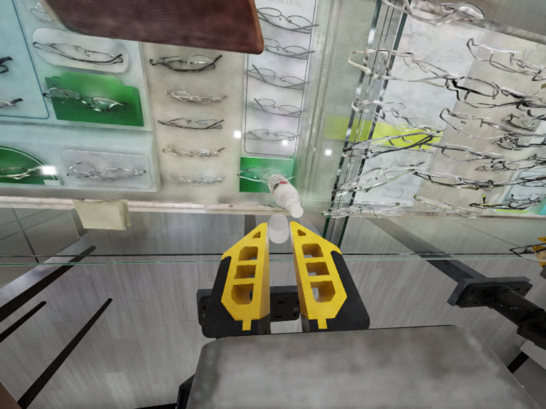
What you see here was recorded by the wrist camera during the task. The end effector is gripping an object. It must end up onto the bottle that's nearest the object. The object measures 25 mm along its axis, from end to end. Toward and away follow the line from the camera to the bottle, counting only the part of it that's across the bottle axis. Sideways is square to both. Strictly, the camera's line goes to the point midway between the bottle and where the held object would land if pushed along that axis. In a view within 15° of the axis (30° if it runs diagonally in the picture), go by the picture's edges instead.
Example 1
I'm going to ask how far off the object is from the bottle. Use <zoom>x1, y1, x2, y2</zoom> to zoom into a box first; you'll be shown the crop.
<zoom>230, 180, 330, 280</zoom>
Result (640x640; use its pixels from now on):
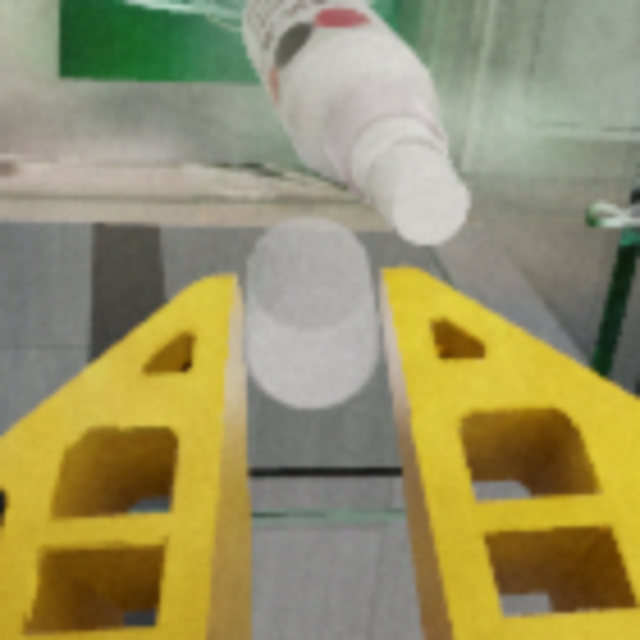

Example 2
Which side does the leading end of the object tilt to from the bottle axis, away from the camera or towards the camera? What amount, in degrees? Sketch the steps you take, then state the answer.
Leading end at (308,274)
20 mm back along its center line: (310,333)
If it were straight, that would be at (336,351)
The difference has a component of 26.1 px towards the camera
At about 7.28 px/mm, that's 26.1 / 7.28 = 3.6 mm
Its back end leans asin(3.6 / 20) = 10° that way, so its leading end points away from the camera
So: Away, 10°

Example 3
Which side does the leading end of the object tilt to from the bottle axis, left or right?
Right

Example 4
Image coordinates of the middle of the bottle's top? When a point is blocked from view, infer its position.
(430,210)

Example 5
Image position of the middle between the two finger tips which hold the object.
(305,288)

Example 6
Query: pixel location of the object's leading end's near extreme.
(281,222)

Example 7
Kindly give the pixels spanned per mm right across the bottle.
6.7

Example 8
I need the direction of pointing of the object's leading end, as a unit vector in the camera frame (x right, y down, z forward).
[0.02, -0.25, 0.97]

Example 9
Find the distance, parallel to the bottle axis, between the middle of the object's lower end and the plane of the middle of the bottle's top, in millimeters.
15.9 mm

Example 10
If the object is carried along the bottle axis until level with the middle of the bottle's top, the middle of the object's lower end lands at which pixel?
(290,224)
